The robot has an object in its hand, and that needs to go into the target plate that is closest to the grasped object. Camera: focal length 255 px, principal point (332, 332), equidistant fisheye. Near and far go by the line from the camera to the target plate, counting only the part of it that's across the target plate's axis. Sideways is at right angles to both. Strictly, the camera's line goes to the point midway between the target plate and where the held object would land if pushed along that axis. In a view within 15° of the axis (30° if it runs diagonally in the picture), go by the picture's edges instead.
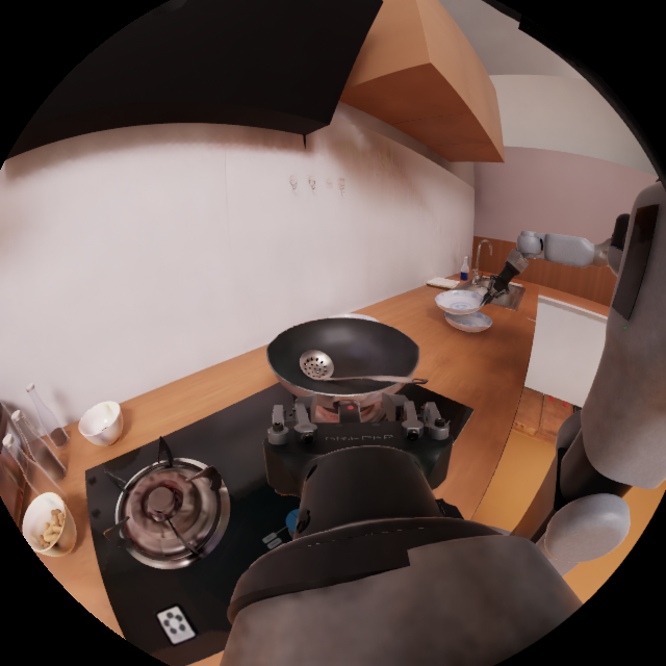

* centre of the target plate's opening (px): (468, 316)
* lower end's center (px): (460, 308)
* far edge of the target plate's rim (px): (468, 309)
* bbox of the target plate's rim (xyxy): [444, 308, 491, 326]
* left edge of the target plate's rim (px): (444, 312)
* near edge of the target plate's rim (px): (467, 325)
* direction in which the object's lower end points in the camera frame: [0.20, 0.87, 0.44]
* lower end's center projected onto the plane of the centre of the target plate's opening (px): (459, 314)
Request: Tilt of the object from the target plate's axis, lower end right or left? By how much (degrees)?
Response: 7° right
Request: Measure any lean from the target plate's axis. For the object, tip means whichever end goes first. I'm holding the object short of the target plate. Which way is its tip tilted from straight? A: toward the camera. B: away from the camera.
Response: B
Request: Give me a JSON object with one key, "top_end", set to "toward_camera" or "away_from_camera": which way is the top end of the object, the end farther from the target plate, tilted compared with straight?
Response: {"top_end": "toward_camera"}
